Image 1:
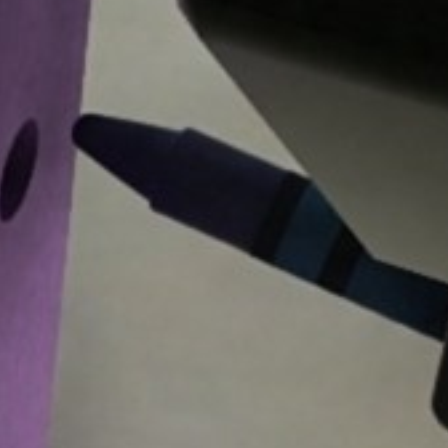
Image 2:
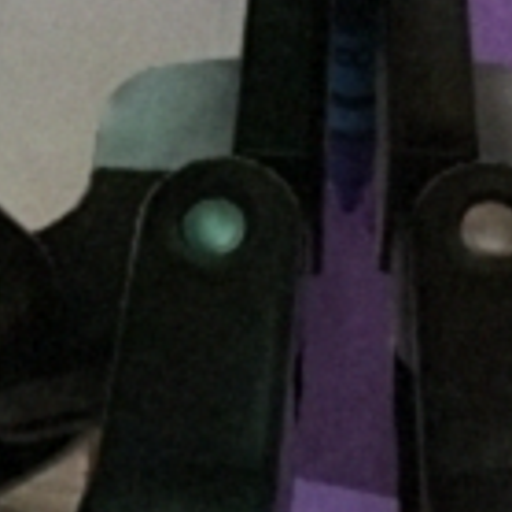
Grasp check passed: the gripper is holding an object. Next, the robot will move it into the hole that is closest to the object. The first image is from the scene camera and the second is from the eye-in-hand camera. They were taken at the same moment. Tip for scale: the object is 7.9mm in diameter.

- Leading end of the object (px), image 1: (73, 125)
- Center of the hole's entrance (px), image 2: (392, 212)
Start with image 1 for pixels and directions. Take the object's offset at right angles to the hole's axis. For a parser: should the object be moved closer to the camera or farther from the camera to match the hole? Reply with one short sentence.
It should be moved closer to the camera.
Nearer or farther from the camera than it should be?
farther
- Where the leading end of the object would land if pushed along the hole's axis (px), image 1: (45, 117)
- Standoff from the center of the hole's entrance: 2.6 mm
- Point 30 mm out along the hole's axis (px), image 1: (364, 267)
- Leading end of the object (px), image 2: (347, 208)
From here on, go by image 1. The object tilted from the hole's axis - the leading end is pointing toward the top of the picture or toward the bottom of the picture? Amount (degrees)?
Up, 9 degrees
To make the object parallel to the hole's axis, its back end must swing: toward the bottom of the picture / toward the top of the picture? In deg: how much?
Up, 9 degrees
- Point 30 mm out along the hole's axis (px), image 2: (387, 87)
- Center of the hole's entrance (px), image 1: (18, 170)
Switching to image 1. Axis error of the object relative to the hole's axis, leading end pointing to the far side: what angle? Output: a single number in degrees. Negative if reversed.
-3
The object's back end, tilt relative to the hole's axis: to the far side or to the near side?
Far side
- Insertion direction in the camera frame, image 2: [0.08, 0.65, 0.76]
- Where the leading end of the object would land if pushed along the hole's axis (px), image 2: (348, 217)
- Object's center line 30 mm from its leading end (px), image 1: (398, 270)
